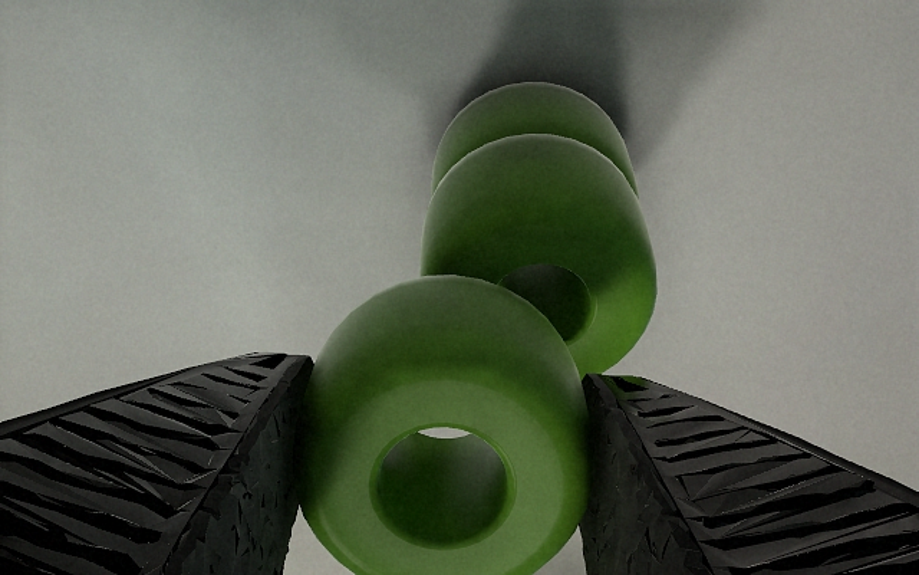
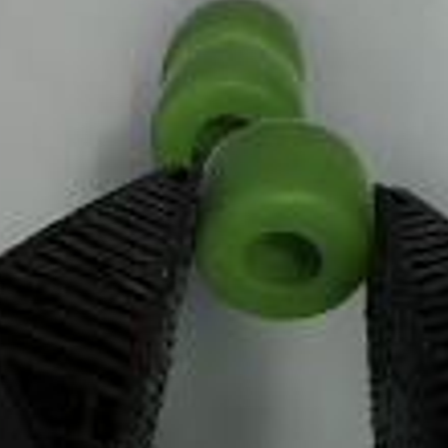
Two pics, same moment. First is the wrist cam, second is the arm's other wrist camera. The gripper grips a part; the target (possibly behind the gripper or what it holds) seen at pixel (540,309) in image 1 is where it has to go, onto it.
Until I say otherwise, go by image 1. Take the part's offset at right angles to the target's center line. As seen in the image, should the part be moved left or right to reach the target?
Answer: Right
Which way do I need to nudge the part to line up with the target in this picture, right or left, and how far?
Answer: Right, 10.8 mm
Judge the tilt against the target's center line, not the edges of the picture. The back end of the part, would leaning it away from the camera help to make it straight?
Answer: Yes
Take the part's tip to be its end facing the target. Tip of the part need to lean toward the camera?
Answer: Yes
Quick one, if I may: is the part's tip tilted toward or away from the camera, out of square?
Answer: Away
